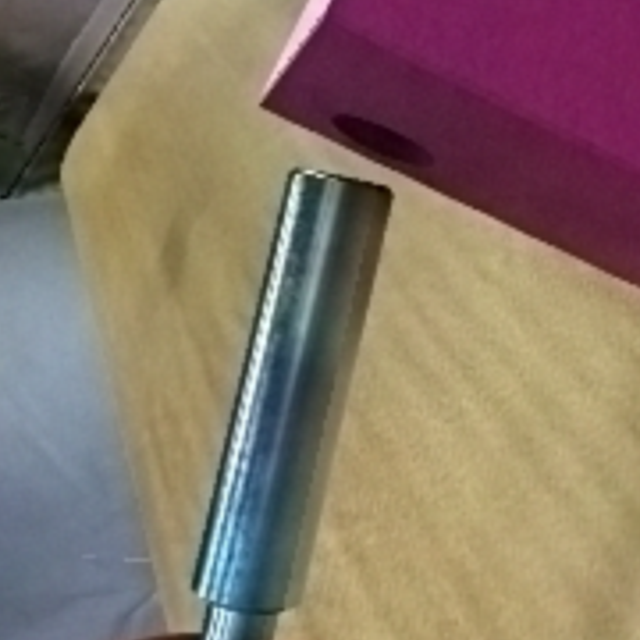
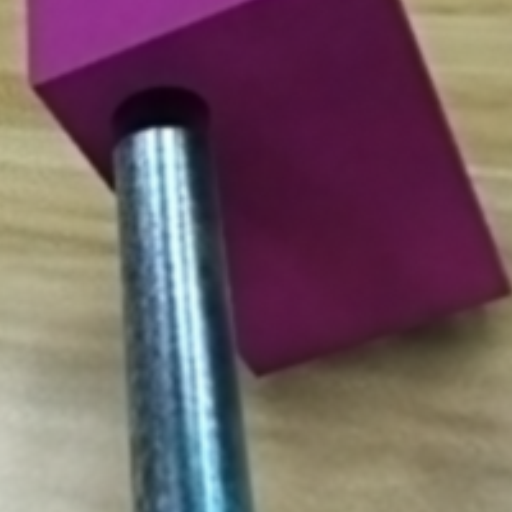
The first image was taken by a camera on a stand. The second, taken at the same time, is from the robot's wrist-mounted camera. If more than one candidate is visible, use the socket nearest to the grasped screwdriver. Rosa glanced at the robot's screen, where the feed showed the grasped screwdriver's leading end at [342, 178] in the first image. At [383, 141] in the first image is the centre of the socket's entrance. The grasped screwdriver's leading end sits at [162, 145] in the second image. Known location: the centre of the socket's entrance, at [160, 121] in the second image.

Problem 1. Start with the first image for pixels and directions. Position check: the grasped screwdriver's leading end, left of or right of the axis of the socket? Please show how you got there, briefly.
Leading end at [342, 178], socket at [383, 141]
Gap along the axis ≈ 5.2 mm
Pushed straight in, it lands at [365, 131]
Its miss has a component of 20.8 px left
Scale that way ≈ 10.21 px/mm
Offset = 20.8 / 10.21 = 2.0 mm
So: left

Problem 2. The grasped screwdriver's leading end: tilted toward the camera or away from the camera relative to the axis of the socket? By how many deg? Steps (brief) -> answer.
If it were straight, the grasped screwdriver would be seen about 78° from end-on
It's seen about 88° from end-on
Its rear end leans 88 - 78 = 10° away from the camera, so its leading end points toward the camera
So: 10 degrees toward

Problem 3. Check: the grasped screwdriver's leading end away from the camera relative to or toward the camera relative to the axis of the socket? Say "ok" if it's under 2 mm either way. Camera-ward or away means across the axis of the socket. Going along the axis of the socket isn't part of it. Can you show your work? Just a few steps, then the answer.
The first image: leading end at [342, 178], socket at [383, 141]
The second image: leading end at [162, 145], socket at [160, 121]
Let g be the gap along the axis, d the offset away from the first image's camera, and s the offset to the right in the first image
s ≈ -2.0 mm
In the first image it looks 4.9 mm out along the axis: 0.97 g + 0.24 d = 4.9
In the second image it looks -0.2 mm across the axis (right is positive): -0.91 d + 0.41 s = -0.2
Solving: g = 5.2 mm, d = -0.7 mm
So: ok

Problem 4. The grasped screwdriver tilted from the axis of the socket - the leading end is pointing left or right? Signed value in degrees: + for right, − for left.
-12
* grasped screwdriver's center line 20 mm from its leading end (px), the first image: [296, 381]
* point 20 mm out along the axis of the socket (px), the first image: [296, 327]
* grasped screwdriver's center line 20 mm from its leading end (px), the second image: [179, 344]
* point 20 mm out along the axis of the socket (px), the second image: [185, 281]
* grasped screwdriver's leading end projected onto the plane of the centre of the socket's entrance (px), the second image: [157, 109]
